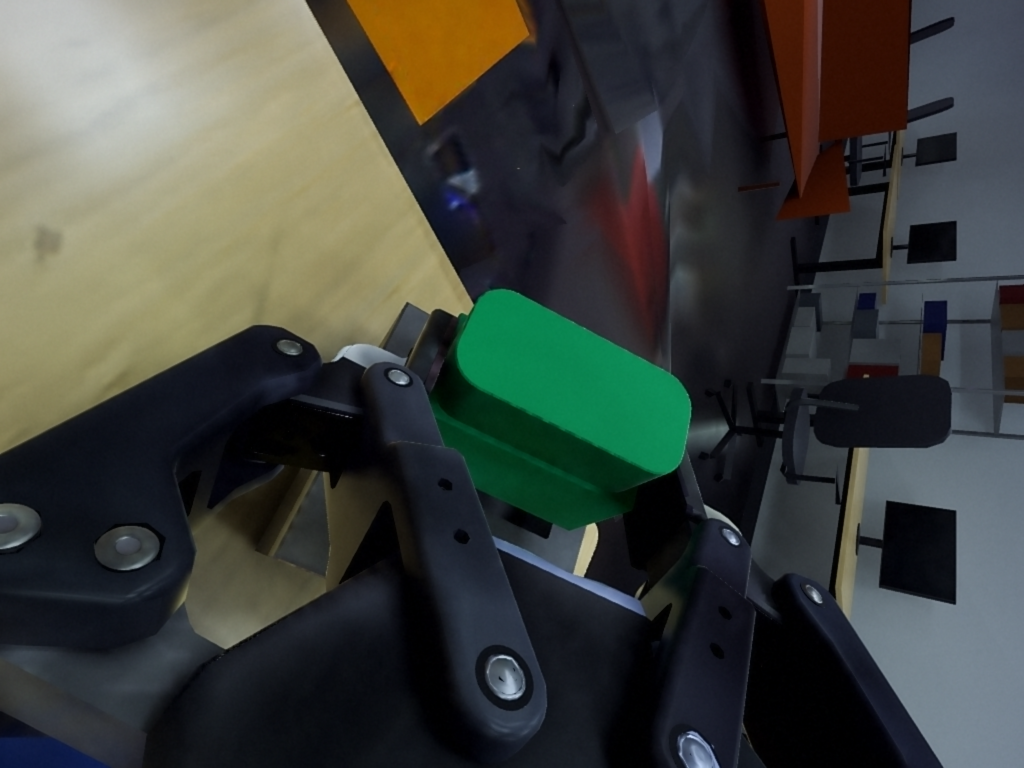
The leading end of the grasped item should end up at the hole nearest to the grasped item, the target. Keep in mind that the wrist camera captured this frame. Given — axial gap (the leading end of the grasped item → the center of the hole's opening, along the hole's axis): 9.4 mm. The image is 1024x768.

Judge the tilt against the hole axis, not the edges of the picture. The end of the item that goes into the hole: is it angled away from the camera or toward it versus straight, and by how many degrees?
Away from the camera, 1.8°

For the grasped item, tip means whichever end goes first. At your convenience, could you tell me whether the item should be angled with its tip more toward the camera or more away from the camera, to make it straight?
Toward

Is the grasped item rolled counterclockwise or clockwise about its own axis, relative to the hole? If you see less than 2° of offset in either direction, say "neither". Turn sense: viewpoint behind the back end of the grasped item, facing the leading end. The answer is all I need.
neither

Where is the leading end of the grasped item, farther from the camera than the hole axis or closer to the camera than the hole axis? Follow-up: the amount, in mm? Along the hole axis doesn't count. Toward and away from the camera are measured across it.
Farther, 2 mm

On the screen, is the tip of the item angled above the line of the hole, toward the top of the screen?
No

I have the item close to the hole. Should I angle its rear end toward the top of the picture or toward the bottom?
Bottom

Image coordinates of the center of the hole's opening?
[482, 455]

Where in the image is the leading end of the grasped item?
[499, 448]

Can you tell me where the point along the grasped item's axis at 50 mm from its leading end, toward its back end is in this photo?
[566, 392]

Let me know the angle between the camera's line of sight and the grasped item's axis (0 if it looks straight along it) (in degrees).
25.1°

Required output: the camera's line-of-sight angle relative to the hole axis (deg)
24.0°

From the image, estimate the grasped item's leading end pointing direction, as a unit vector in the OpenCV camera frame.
[-0.34, 0.38, 0.86]

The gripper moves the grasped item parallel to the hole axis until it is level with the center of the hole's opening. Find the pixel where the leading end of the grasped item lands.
[488, 453]
